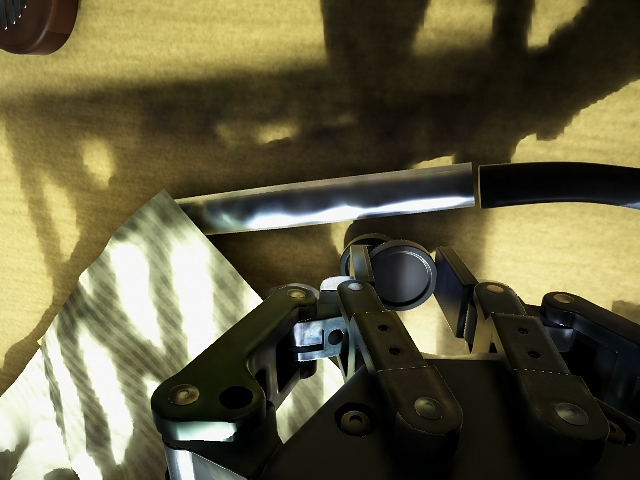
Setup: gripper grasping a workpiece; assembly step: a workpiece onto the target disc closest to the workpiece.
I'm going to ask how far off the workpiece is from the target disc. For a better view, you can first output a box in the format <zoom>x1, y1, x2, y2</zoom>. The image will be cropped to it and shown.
<zoom>270, 150, 500, 380</zoom>
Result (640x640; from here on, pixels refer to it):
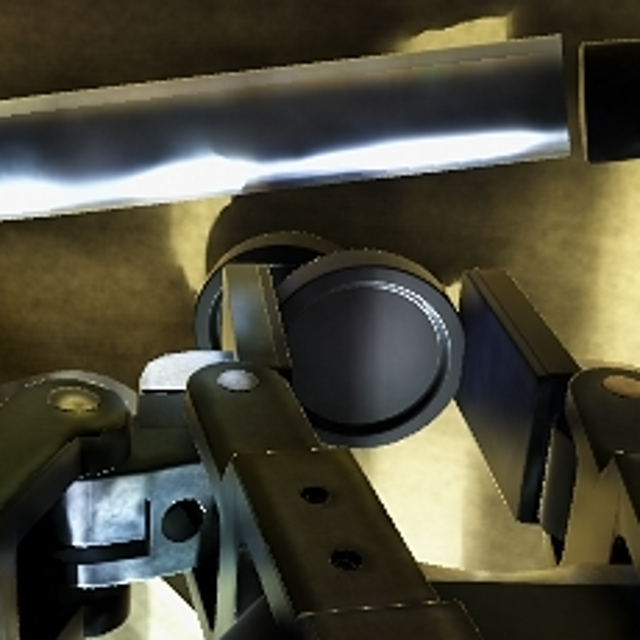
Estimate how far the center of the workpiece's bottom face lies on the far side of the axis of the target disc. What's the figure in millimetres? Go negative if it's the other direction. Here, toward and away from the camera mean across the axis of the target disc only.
-5
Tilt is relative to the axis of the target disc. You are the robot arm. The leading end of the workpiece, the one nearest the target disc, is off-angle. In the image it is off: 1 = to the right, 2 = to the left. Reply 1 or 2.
2
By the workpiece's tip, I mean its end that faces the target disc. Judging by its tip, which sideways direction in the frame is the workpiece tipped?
Left
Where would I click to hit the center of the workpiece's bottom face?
(355, 341)
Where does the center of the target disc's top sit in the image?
(286, 334)
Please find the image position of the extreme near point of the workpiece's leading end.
(379, 249)
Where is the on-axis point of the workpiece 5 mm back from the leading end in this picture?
(360, 356)
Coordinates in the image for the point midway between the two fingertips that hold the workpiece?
(356, 323)
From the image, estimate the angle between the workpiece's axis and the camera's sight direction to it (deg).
29 degrees
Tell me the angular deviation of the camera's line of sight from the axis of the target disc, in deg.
27 degrees
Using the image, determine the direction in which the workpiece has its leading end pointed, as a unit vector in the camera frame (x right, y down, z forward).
[0.02, -0.38, 0.92]
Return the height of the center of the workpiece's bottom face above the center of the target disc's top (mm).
6 mm
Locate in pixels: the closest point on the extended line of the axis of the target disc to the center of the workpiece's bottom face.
(281, 349)
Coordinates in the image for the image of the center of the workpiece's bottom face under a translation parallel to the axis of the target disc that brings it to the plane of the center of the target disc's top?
(358, 326)
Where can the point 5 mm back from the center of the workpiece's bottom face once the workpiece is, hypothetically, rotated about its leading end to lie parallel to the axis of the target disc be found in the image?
(352, 355)
